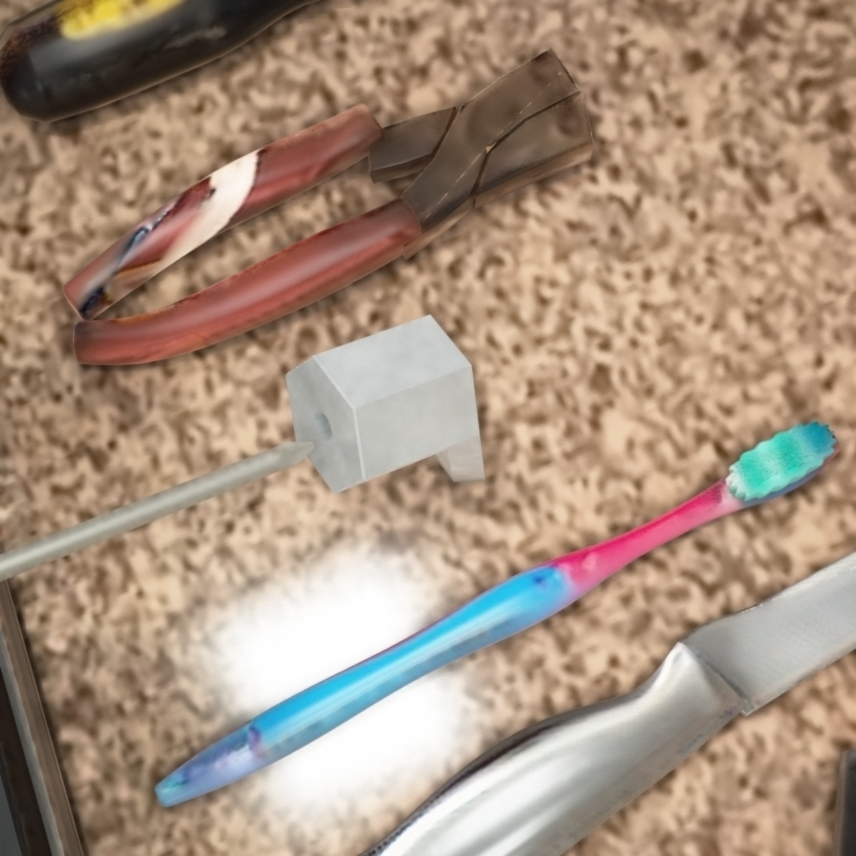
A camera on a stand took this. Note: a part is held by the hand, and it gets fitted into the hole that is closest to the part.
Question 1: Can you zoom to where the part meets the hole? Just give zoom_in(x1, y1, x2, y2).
zoom_in(160, 390, 360, 590)
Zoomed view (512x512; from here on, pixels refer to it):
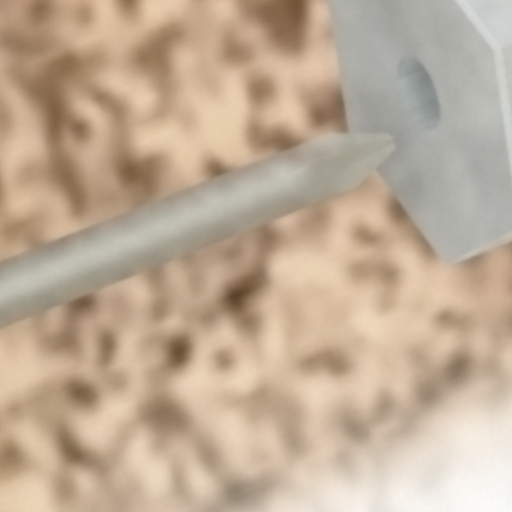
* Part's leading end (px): (392, 140)
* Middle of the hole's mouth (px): (418, 93)
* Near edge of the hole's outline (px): (435, 86)
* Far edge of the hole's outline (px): (402, 99)
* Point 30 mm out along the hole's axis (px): (98, 212)
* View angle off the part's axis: 72°
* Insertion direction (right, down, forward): [0.82, -0.32, 0.48]
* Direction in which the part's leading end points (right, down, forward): [0.86, -0.35, 0.37]
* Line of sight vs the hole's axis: 65°
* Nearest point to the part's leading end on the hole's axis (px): (369, 111)
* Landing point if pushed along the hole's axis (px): (441, 121)
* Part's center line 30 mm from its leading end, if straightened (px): (68, 262)
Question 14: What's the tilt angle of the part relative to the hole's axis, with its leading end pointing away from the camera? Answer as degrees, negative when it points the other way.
-7
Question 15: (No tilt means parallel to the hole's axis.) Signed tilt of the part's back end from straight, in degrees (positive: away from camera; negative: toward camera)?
+7°
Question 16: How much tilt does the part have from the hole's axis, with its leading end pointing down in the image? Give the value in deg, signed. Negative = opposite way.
-1
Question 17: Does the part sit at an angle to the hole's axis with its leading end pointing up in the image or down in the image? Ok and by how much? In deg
Up, 1°
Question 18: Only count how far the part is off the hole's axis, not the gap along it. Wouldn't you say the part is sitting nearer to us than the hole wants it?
Yes
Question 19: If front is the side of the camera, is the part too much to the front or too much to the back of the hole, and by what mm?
Too much to the front, 2.2 mm.
